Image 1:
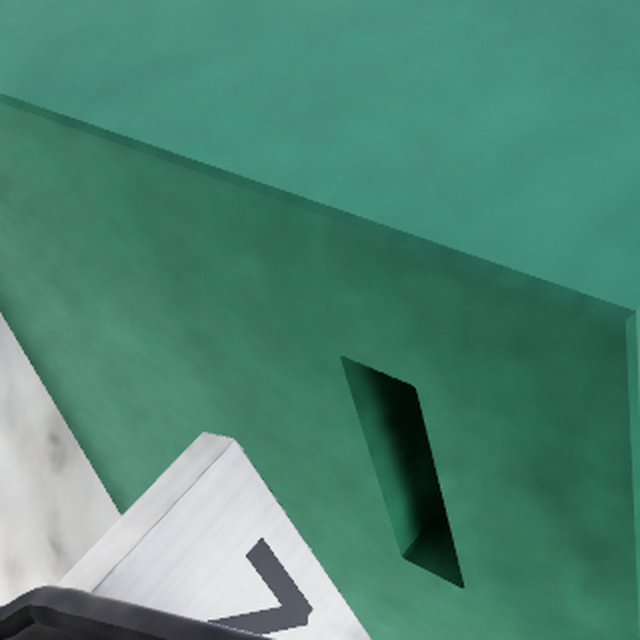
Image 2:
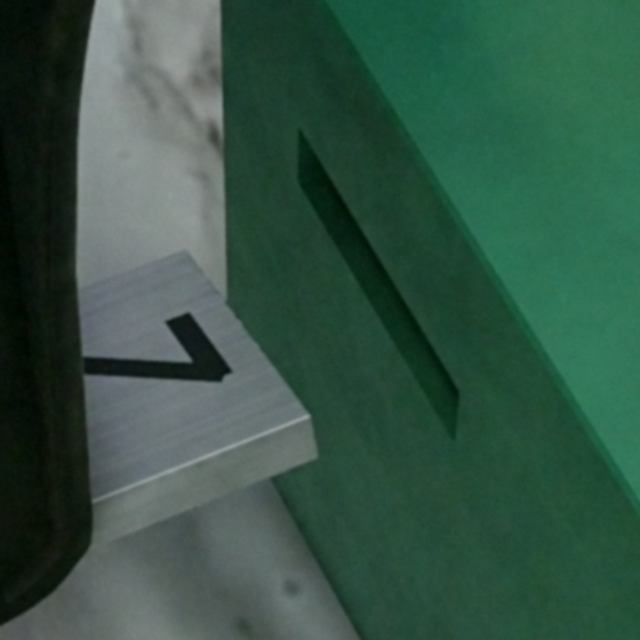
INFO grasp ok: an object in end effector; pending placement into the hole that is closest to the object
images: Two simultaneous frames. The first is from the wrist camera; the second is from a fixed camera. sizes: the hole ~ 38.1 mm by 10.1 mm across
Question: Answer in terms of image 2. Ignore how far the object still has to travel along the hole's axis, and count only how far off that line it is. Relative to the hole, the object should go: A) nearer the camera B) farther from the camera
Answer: A
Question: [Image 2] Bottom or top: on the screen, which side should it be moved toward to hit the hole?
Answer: top
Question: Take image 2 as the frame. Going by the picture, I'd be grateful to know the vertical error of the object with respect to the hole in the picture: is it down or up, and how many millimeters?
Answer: Down, 2 mm
